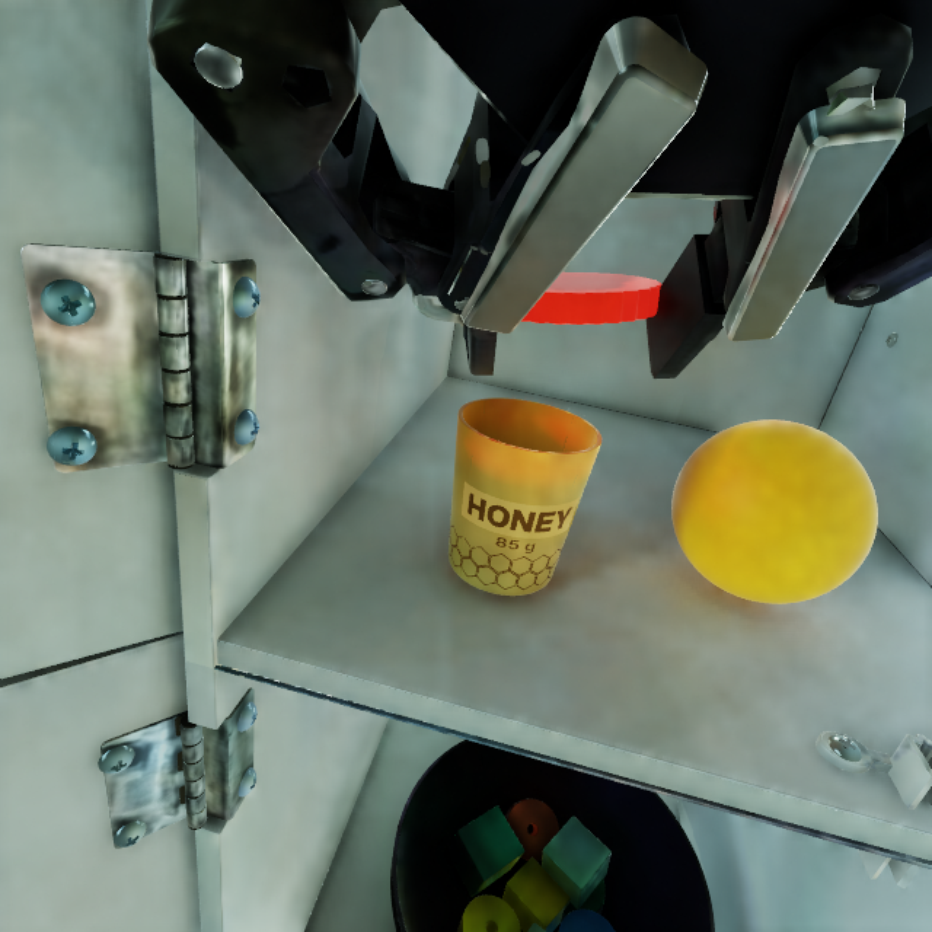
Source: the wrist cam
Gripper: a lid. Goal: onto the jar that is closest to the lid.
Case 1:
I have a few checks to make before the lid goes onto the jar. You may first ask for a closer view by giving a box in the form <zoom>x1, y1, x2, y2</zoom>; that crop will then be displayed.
<zoom>350, 140, 730, 520</zoom>
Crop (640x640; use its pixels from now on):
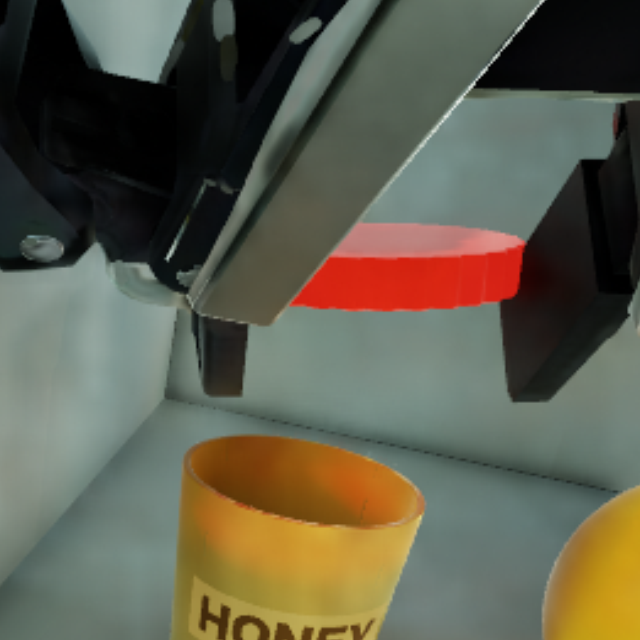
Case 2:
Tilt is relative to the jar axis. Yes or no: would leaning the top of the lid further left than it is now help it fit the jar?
no
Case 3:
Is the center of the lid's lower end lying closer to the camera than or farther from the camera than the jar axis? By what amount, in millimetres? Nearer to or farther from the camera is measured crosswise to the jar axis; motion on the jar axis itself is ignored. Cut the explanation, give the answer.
farther, 3.8 mm
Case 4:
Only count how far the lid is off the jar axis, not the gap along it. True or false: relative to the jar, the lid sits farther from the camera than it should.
True
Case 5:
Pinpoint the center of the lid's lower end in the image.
(368, 284)
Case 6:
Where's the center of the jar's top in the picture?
(304, 476)
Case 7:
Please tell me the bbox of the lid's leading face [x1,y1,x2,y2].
[223, 263, 520, 311]
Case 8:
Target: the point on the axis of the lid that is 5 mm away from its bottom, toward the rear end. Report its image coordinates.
(370, 254)
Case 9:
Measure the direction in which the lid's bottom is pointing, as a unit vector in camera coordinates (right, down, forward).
[0.01, 0.91, 0.41]
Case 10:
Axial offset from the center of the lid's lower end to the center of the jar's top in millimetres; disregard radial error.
35.3 mm
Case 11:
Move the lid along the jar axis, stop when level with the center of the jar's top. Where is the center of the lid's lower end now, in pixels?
(326, 474)
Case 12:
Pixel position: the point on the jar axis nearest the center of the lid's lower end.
(345, 283)
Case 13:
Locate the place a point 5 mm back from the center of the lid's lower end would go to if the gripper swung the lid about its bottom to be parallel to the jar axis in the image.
(375, 255)
